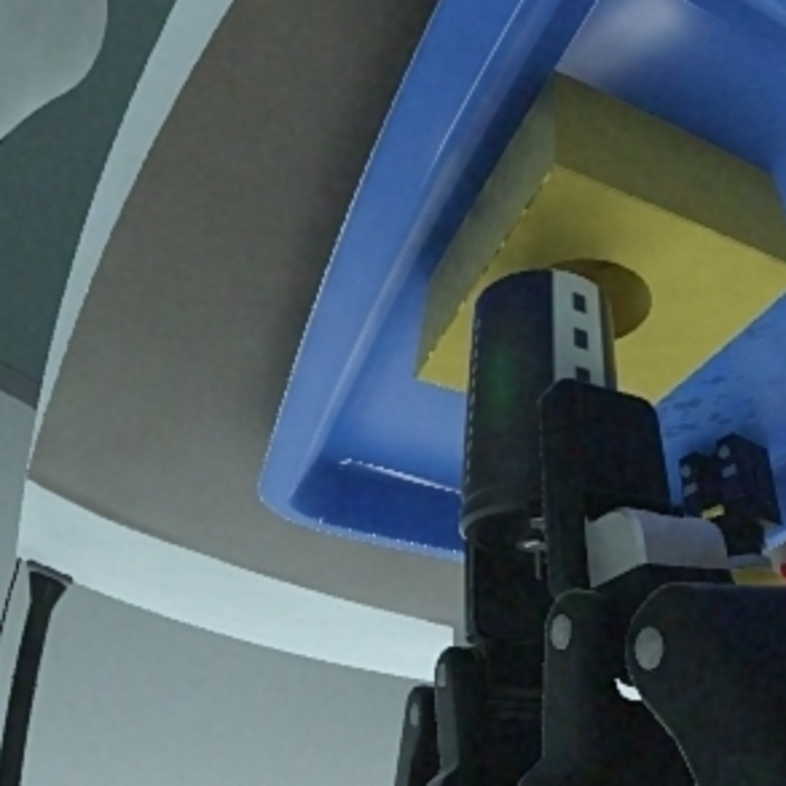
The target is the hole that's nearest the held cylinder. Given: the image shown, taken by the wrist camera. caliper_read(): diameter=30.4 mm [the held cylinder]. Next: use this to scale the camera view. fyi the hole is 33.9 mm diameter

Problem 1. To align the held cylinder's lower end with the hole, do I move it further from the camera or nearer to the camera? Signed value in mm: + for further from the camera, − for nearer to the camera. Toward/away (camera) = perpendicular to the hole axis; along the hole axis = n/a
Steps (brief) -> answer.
Leading end at (542, 312), hole at (583, 305)
Gap along the axis ≈ 12.3 mm
Pushed straight in, it lands at (543, 271)
Its miss has a component of 34.9 px nearer to the camera
Scale that way ≈ 2.72 px/mm
Offset = 34.9 / 2.72 = 12.8 mm
Final answer: 12.8

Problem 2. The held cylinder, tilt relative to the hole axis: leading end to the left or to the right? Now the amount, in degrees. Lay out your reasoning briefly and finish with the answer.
Leading end at (542, 312)
50 mm back along its center line: (543, 527)
If it were straight, that would be at (541, 527)
The difference has a component of 2.0 px to the right
At about 5.58 px/mm, that's 2.0 / 5.58 = 0.4 mm
Its back end leans asin(0.4 / 50) = 0° that way
Final answer: 0°

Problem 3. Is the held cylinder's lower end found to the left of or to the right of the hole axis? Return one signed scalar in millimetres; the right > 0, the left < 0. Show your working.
Leading end at (542, 312), hole at (583, 305)
Gap along the axis ≈ 12.3 mm
Pushed straight in, it lands at (543, 271)
Its miss has a component of 40.0 px to the left
Scale that way ≈ 4.16 px/mm
Offset = 40.0 / 4.16 = 9.6 mm
Final answer: -9.6
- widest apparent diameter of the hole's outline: 136 px
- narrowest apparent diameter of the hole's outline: 87 px
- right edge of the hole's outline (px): (651, 304)
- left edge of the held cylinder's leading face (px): (474, 313)
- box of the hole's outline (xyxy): [515, 258, 651, 346]
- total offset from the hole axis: 16.1 mm
